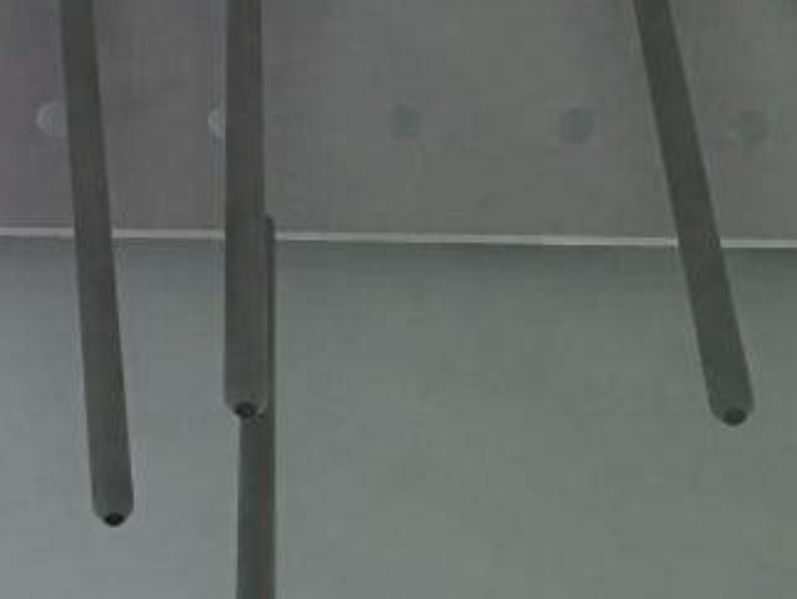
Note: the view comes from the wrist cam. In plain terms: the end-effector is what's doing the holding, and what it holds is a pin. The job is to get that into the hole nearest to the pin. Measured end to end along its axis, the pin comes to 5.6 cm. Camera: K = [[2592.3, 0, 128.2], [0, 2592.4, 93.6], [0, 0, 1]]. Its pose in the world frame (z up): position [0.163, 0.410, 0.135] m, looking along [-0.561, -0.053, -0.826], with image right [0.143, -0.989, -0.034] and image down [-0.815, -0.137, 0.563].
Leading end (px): [259, 220]
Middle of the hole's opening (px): [231, 121]
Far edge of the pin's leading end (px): [259, 234]
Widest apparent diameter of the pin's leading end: 32 px
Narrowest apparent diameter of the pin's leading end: 27 px
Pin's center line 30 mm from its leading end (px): [256, 580]
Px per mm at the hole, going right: 17.4
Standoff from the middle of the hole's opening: 1.3 cm
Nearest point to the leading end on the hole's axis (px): [230, 255]
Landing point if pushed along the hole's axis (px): [257, 87]
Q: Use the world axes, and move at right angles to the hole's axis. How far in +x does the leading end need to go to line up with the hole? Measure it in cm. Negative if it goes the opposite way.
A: -0.3
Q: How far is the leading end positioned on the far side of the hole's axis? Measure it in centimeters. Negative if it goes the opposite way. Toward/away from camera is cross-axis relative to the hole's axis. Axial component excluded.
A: -0.2
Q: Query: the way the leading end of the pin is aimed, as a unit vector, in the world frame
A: [-0.11, -0.03, -0.99]
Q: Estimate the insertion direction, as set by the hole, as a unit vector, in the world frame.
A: [0.00, 0.00, -1.00]
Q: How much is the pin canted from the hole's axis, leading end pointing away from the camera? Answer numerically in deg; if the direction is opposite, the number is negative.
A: 6
